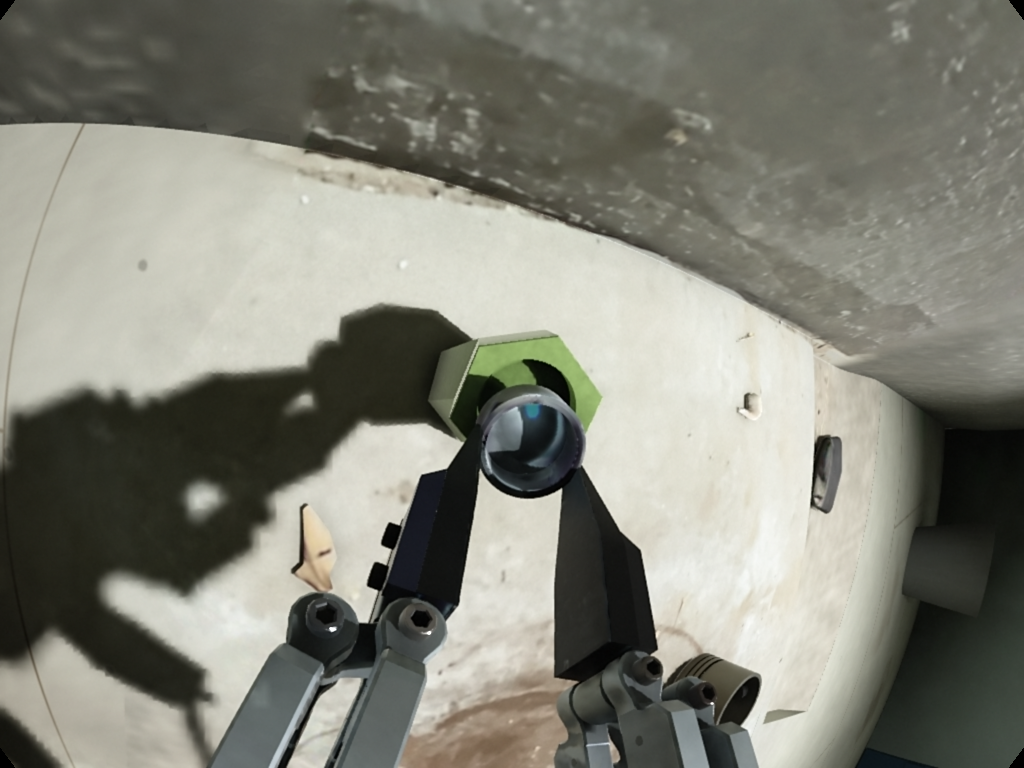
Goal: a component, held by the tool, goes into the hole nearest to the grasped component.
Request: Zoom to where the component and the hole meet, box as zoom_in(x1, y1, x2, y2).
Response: zoom_in(400, 280, 660, 540)
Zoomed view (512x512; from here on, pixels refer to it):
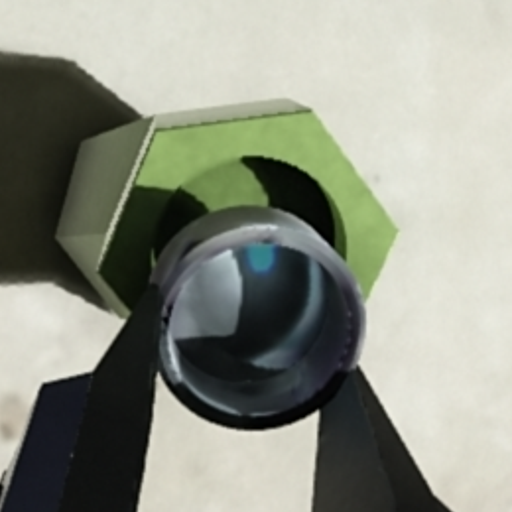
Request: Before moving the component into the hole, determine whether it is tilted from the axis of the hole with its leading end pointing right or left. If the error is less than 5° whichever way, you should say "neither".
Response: neither
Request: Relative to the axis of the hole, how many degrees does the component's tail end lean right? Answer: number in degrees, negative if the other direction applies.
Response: 2
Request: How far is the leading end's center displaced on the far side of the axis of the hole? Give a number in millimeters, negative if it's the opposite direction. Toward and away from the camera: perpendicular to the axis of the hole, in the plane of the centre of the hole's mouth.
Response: 5
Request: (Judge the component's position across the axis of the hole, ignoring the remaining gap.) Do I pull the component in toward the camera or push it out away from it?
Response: Pull it in toward the camera, 5 mm.
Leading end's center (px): [244, 299]
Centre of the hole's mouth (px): [250, 253]
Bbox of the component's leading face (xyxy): [146, 203, 339, 389]
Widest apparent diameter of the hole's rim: 197 px
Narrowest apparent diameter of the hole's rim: 187 px
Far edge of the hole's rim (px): [281, 340]
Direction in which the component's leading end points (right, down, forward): [-0.10, -0.18, 0.98]
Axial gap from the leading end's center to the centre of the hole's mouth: 4 mm
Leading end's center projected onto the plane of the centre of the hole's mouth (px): [241, 291]
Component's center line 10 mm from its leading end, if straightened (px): [251, 320]
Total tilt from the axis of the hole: 2°
